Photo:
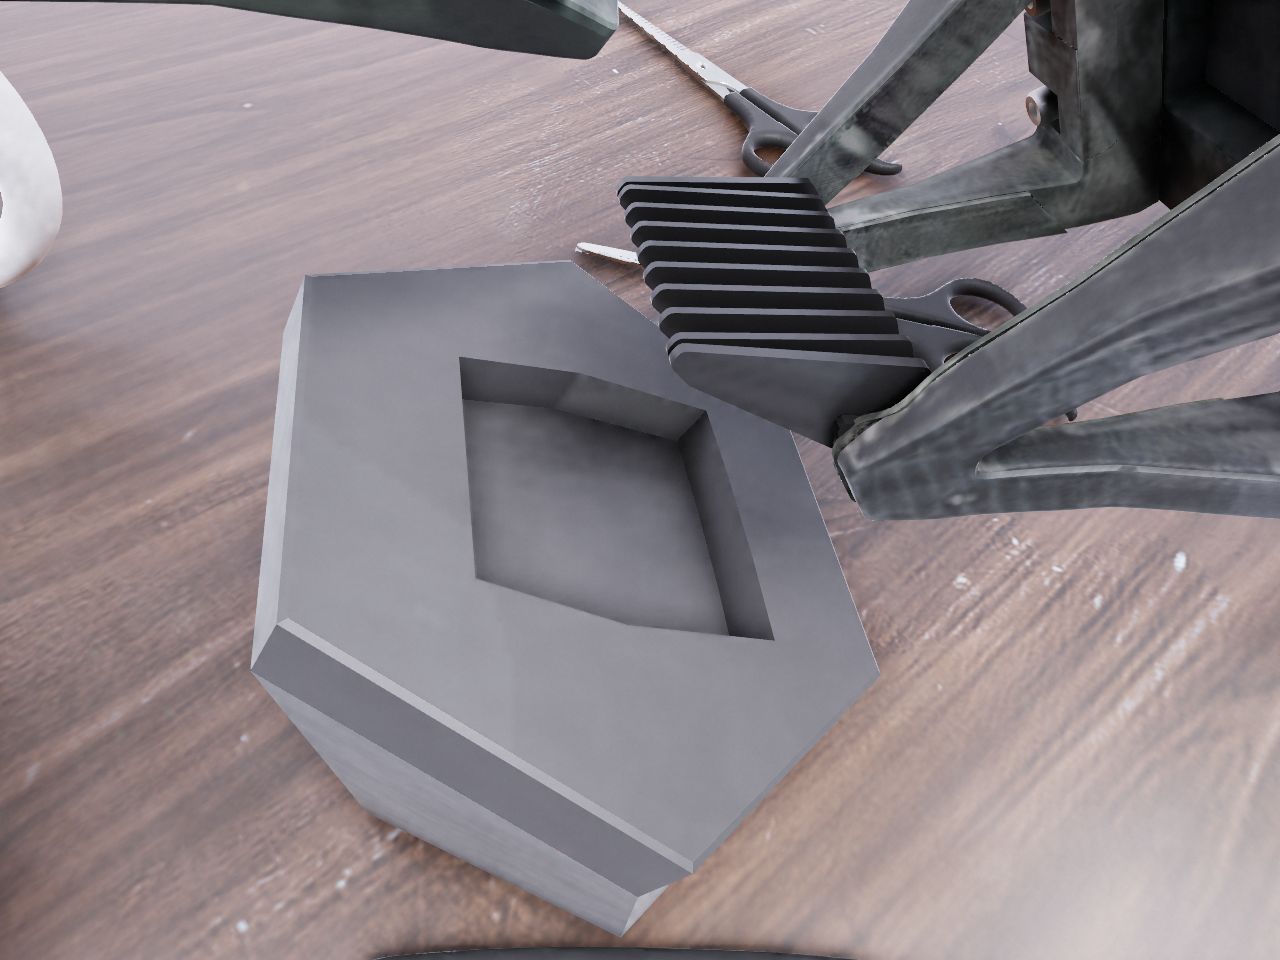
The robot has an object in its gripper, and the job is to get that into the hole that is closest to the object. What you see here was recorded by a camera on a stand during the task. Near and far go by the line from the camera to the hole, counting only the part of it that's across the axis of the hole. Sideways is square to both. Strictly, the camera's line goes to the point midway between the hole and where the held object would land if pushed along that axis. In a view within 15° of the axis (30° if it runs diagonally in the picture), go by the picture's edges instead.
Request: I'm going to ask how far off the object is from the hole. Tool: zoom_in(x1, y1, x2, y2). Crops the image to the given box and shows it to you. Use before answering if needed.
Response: zoom_in(270, 0, 980, 710)
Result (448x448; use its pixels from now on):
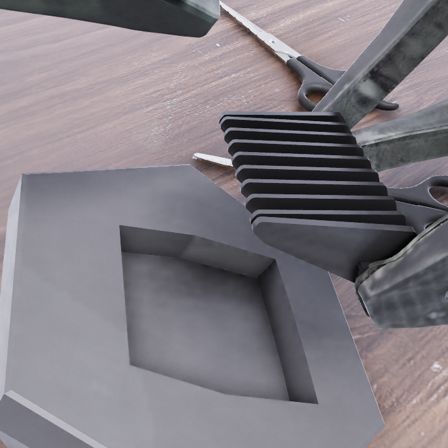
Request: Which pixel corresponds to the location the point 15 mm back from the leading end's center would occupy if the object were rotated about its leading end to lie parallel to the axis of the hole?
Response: x=356, y=176
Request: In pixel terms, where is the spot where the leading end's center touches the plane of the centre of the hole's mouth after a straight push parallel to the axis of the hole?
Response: x=231, y=306
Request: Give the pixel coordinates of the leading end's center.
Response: x=313, y=220
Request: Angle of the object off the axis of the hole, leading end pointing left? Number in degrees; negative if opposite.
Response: +1
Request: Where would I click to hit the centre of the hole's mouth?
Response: x=219, y=308
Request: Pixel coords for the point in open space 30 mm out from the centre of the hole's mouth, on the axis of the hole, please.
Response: x=282, y=241
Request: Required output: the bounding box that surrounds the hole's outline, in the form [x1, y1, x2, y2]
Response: [118, 212, 320, 404]
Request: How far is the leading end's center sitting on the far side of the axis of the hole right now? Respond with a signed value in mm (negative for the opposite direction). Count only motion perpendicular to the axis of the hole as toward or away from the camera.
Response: +4.4
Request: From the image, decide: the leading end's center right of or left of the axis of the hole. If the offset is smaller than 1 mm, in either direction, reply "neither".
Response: Right
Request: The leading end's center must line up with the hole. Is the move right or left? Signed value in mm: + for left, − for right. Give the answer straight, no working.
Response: +2.1
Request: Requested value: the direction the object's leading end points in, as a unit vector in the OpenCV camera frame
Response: [-0.60, 0.60, 0.53]
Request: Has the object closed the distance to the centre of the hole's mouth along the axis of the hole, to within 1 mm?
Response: No
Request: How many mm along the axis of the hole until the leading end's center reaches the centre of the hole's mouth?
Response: 37.4 mm
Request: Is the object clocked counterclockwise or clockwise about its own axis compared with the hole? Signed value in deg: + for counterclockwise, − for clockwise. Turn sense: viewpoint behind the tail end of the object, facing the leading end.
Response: -3
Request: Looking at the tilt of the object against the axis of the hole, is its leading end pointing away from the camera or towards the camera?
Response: Towards
